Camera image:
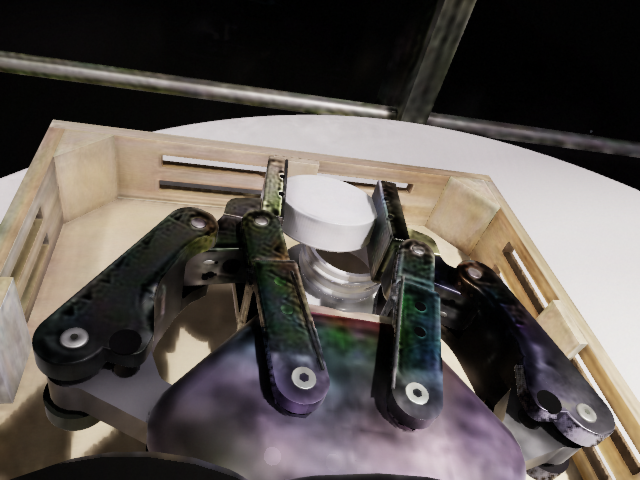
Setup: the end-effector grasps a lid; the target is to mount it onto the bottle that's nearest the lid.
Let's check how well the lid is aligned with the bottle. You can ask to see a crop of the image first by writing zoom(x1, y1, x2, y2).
zoom(220, 120, 450, 350)
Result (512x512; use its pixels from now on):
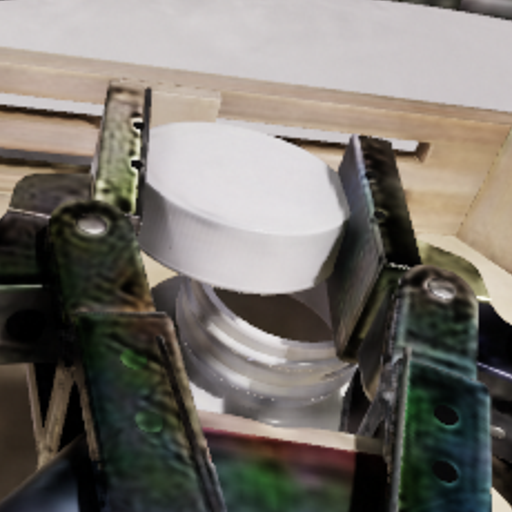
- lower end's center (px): (227,230)
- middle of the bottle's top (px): (289,276)
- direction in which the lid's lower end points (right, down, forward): [-0.24, 0.83, 0.50]
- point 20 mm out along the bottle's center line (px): (322,191)
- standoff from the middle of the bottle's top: 0.59 cm
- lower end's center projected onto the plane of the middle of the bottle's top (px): (219,254)
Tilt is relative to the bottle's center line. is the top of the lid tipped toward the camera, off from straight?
no
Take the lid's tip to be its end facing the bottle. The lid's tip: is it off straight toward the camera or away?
Toward, by 11°.
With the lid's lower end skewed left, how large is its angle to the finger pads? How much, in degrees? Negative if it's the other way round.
0
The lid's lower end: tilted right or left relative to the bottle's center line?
right
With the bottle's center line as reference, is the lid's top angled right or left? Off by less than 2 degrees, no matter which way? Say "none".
left
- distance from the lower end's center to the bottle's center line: 1.31 cm
